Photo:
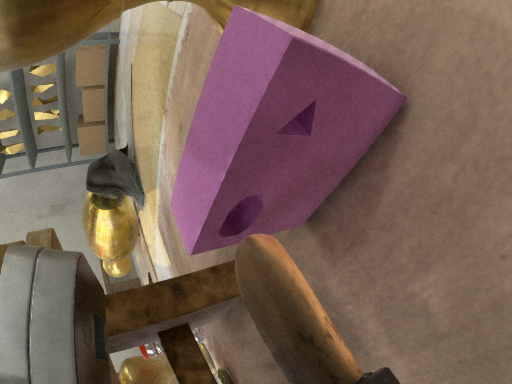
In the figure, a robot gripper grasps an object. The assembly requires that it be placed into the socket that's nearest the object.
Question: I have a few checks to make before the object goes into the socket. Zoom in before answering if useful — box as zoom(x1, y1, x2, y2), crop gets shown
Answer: zoom(90, 74, 400, 384)
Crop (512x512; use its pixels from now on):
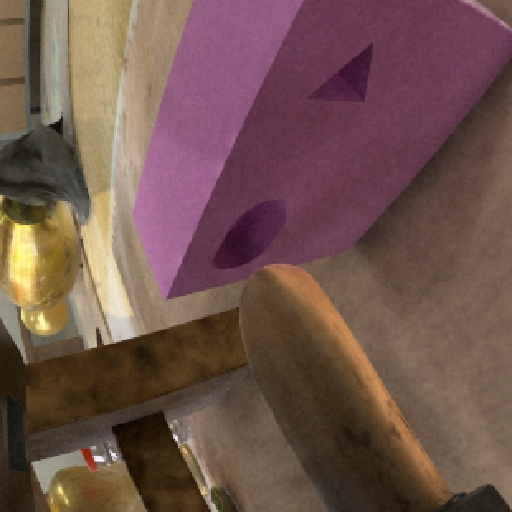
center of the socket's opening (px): (251, 237)
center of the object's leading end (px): (258, 271)
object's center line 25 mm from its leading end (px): (303, 352)
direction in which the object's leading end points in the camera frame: [-0.46, -0.75, 0.47]
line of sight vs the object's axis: 70°
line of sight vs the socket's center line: 66°
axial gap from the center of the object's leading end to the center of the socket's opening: 9.1 mm
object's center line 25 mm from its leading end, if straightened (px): (302, 353)
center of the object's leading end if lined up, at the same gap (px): (266, 264)
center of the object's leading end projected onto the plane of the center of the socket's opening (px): (244, 244)
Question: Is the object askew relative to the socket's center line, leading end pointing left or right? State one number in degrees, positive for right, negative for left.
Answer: -1
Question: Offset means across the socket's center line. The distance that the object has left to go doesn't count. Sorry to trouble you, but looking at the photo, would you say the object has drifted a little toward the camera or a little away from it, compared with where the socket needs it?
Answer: away
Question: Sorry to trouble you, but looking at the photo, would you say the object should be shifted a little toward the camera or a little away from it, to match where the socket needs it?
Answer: toward
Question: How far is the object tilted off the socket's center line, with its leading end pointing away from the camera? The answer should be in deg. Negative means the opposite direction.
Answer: 0
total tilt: 1°
